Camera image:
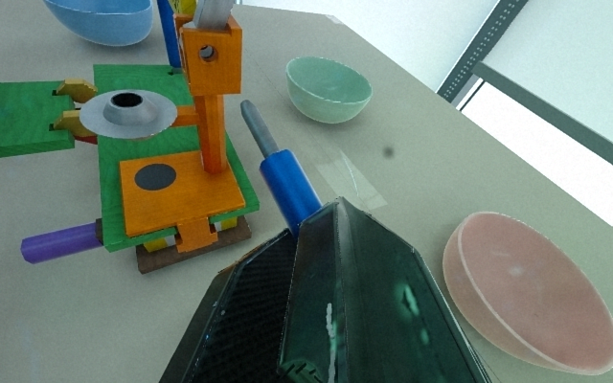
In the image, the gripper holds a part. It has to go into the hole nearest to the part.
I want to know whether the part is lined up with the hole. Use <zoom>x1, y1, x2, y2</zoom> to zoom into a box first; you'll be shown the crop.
<zoom>130, 30, 320, 220</zoom>
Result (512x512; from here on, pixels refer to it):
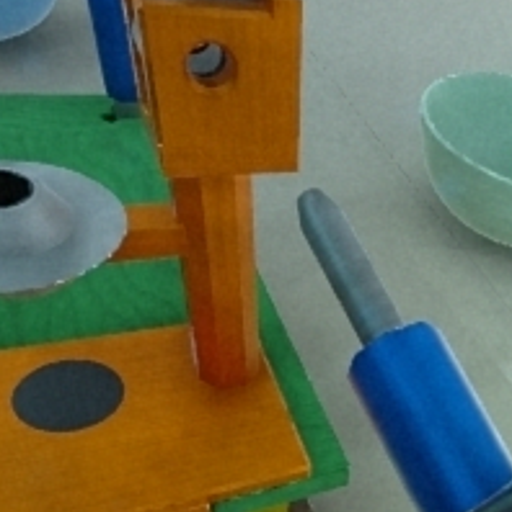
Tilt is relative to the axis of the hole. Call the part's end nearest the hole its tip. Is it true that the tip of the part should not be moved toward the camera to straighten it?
Yes
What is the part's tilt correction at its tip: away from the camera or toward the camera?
The tip needs 16° away from the camera.
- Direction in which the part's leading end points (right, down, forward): [-0.47, -0.86, 0.20]
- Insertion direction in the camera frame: [-0.45, -0.76, 0.47]
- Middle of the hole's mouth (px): [210, 67]
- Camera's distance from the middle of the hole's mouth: 12.0 cm
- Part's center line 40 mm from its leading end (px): [451, 460]
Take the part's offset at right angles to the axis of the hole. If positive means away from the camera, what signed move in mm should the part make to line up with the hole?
-2.0 mm
